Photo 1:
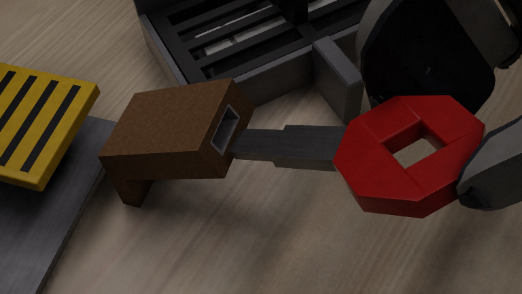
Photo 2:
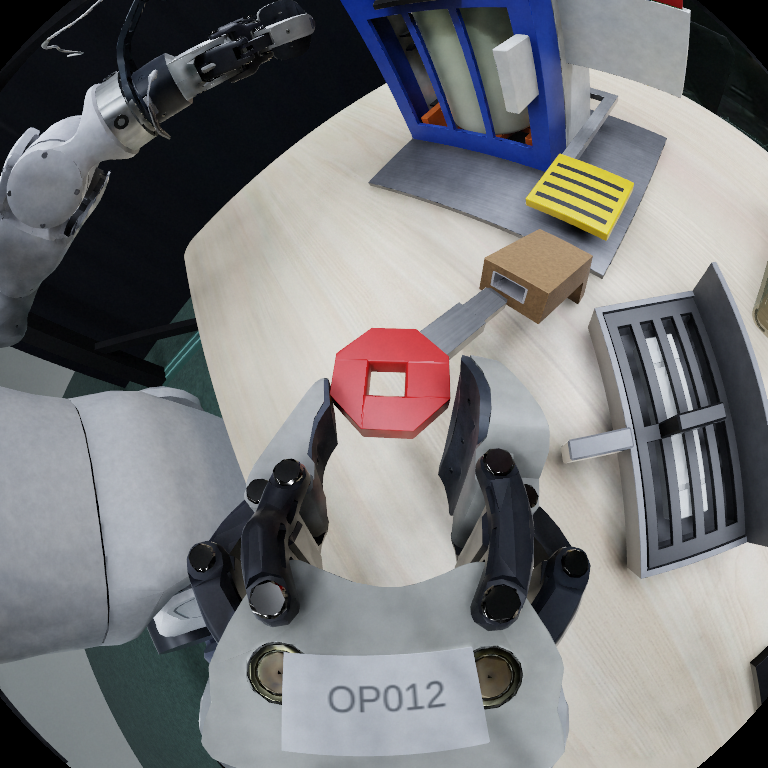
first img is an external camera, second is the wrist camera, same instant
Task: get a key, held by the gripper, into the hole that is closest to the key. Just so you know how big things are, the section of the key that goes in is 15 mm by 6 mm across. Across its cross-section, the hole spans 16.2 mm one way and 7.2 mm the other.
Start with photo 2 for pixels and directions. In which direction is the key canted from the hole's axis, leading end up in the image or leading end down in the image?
up

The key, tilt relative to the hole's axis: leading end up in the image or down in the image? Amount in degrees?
up, 2.7°

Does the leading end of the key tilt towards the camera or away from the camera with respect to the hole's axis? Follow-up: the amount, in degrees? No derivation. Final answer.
towards, 6.5°

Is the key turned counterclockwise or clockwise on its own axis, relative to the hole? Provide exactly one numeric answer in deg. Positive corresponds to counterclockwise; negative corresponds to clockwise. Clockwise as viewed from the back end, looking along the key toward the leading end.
-6.6

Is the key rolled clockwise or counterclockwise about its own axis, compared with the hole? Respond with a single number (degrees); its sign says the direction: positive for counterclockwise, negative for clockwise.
-6.6

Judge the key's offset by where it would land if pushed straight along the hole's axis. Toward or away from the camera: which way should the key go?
Toward the camera
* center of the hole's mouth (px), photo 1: [225, 129]
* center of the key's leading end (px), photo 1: [234, 143]
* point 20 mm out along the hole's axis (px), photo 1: [269, 125]
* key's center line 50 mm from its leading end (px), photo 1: [362, 149]
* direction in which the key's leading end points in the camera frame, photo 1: [-0.84, -0.04, 0.54]
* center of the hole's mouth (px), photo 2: [508, 287]
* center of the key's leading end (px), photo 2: [499, 294]
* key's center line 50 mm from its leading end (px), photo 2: [419, 357]
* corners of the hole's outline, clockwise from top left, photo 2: [495, 272], [525, 289], [521, 302], [492, 285]
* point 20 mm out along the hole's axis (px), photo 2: [482, 305]
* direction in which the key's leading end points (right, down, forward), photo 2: [0.75, -0.59, 0.29]
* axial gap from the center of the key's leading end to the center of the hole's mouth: 2.0 mm
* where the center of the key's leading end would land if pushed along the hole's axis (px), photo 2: [501, 293]
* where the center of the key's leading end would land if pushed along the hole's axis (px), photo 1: [230, 143]

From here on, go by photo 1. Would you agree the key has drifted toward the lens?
No

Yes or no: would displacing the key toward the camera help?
Yes

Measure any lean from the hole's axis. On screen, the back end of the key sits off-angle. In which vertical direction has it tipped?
Down

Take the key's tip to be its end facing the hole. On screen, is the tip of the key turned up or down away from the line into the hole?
up
